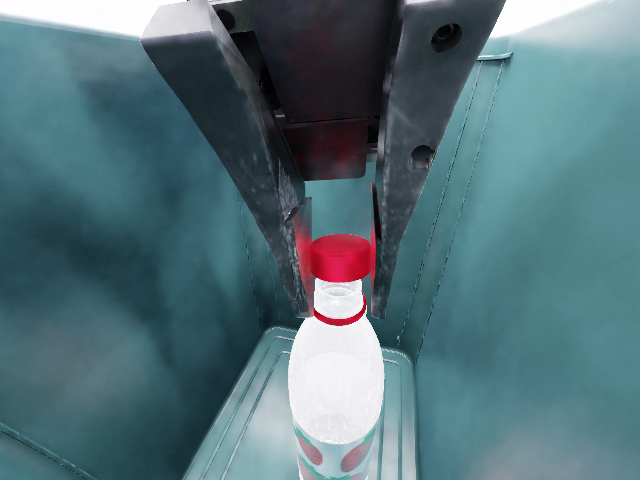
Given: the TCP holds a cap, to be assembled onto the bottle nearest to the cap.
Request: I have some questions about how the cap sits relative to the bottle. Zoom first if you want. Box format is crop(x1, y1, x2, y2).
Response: crop(290, 230, 390, 330)
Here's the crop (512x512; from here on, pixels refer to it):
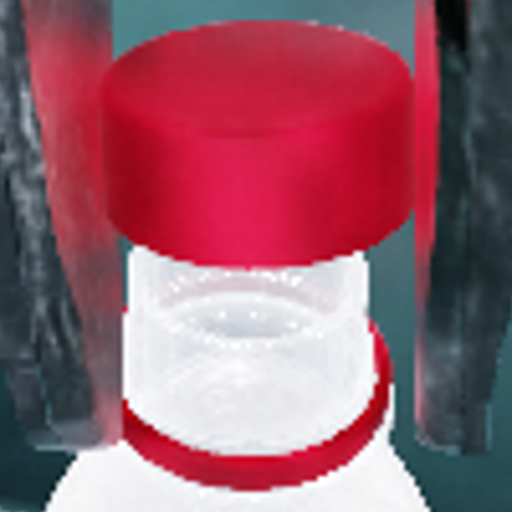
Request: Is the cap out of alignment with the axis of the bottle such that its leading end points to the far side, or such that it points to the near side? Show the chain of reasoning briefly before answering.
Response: Leading end at (258, 191)
10 mm back along its center line: (255, 101)
If it were straight, that would be at (260, 108)
The difference has a component of 8.3 px to the far side
At about 5.49 px/mm, that's 8.3 / 5.49 = 1.5 mm
Its back end leans asin(1.5 / 10) = 9° that way, so its leading end points to the near side
=> near side
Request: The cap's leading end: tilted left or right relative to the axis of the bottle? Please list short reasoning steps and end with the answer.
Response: Leading end at (258, 191)
10 mm back along its center line: (255, 101)
If it were straight, that would be at (260, 108)
The difference has a component of 5.8 px left
At about 10.19 px/mm, that's 5.8 / 10.19 = 0.6 mm
Its back end leans asin(0.6 / 10) = 3° that way, so its leading end points right
=> right
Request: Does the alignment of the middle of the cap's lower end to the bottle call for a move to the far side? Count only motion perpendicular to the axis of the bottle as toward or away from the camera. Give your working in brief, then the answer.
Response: Leading end at (258, 191), bottle at (247, 266)
Gap along the axis ≈ 7.7 mm
Pushed straight on, it lands at (256, 250)
Its miss has a component of 15.4 px to the far side
Scale that way ≈ 6.14 px/mm
Offset = 15.4 / 6.14 = 2.5 mm
=> no
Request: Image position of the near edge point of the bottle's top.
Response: (244, 350)
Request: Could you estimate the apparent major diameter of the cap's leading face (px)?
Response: 313 px
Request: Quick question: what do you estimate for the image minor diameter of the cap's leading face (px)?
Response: 146 px
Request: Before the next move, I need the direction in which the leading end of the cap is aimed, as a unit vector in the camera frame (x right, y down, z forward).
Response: [0.06, 0.93, 0.37]
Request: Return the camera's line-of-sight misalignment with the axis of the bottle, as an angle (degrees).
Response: 51°
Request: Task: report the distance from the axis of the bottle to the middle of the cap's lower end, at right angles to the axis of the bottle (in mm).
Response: 2.7 mm
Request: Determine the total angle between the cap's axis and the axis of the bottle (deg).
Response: 9°
